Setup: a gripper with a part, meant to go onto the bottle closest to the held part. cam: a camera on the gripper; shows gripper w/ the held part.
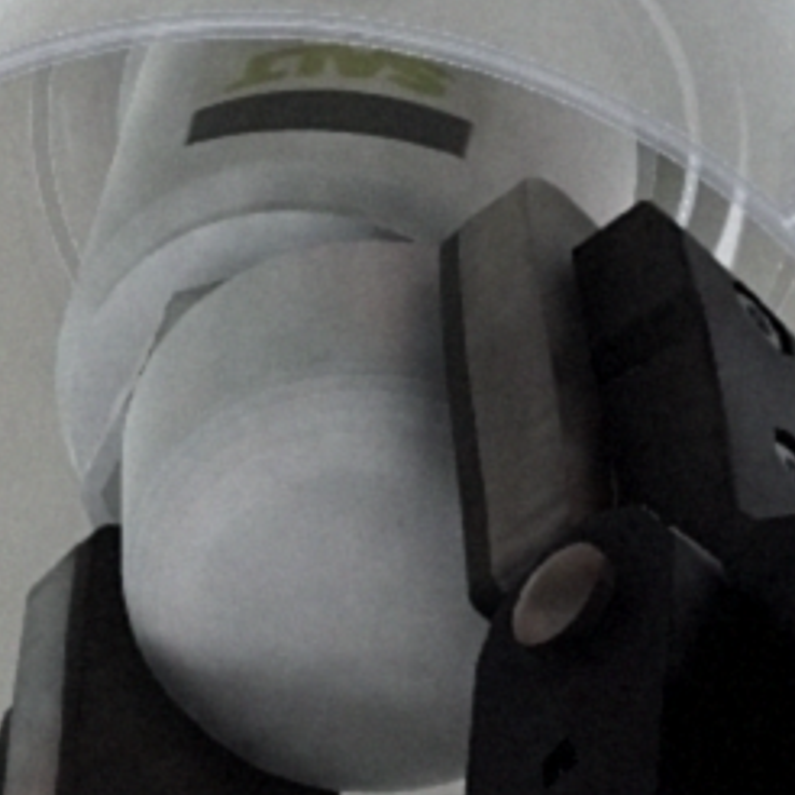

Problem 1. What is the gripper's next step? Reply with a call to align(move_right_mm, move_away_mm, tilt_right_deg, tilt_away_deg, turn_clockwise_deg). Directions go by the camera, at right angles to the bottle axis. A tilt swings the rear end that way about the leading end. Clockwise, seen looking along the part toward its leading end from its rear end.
align(-5.6, 7.4, -3, -2, 0)
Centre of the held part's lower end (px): (383, 475)
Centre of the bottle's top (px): (281, 515)
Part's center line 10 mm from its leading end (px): (373, 562)
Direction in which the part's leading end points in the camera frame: [0.03, -0.50, 0.87]
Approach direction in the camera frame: [0.08, -0.46, 0.89]
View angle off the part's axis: 30.9°
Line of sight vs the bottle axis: 29.9°

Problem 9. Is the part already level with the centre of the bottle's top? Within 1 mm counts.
No
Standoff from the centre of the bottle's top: 5.1 mm
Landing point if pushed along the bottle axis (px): (391, 437)
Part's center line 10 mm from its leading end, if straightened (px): (365, 555)
